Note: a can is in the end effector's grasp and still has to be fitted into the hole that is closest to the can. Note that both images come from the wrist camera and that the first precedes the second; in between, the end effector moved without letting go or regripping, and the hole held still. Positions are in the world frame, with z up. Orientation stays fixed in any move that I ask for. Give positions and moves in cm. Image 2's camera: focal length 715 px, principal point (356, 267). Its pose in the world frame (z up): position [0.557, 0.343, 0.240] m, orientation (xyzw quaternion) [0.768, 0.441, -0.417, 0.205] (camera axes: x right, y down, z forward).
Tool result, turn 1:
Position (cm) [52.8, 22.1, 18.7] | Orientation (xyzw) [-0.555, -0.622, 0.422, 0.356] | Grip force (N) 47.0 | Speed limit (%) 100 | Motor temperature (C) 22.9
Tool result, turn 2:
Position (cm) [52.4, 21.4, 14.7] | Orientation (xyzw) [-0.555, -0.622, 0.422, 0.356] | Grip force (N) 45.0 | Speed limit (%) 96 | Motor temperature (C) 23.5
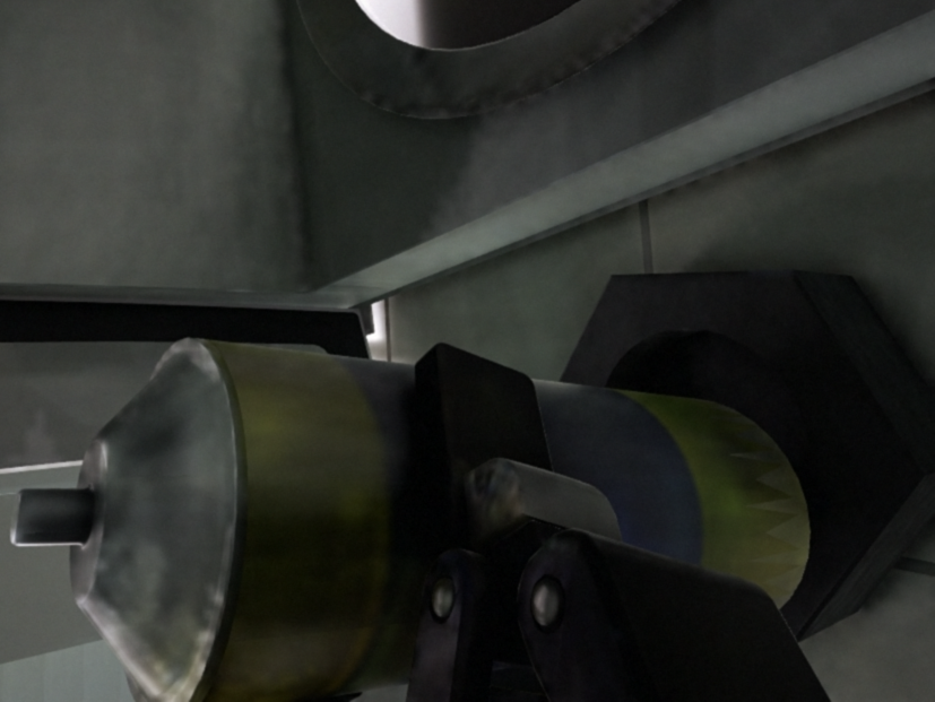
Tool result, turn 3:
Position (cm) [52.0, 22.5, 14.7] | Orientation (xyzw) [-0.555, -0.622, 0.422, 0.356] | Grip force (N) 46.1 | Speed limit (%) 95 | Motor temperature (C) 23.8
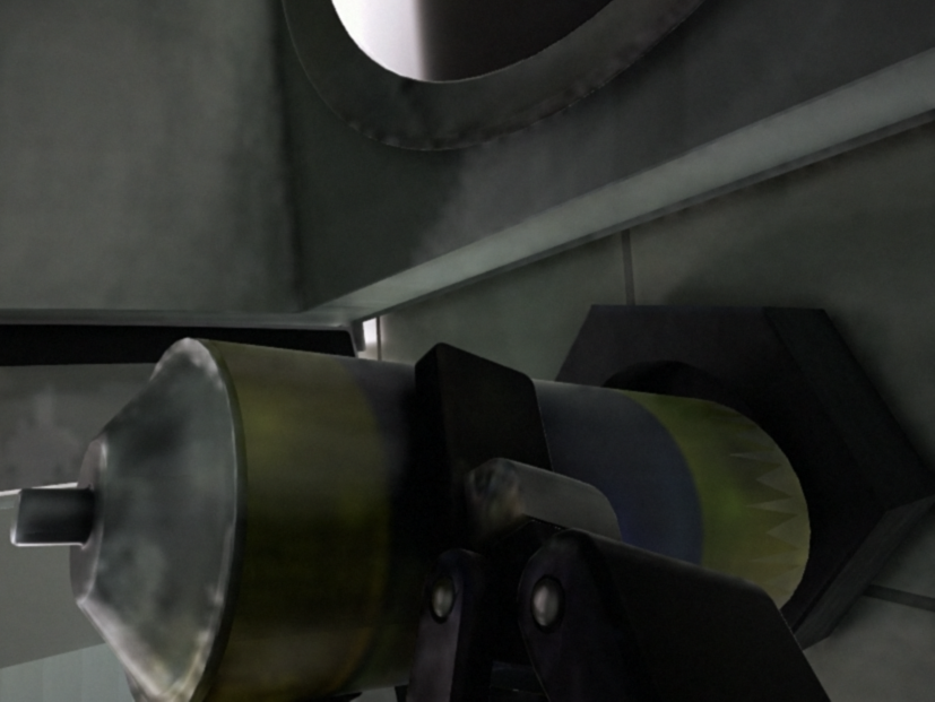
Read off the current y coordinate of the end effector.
22.5
